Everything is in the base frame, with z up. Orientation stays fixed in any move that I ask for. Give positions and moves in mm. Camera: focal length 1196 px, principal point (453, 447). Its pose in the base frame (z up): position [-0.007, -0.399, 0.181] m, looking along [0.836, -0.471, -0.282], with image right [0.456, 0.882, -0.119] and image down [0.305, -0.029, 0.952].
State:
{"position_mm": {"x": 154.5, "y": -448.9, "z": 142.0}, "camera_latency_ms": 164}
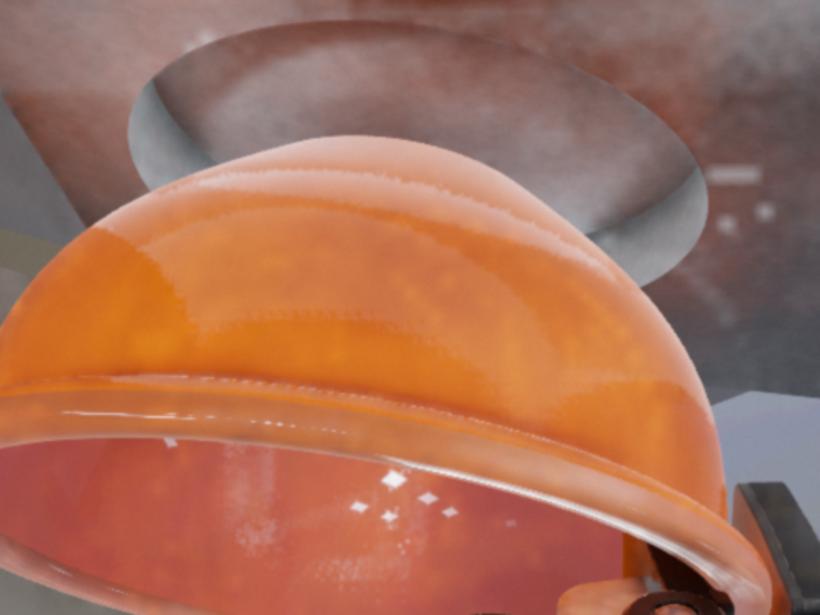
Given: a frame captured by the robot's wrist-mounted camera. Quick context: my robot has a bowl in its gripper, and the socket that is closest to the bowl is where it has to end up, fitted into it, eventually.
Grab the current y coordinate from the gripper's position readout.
-448.9

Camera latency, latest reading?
164 ms
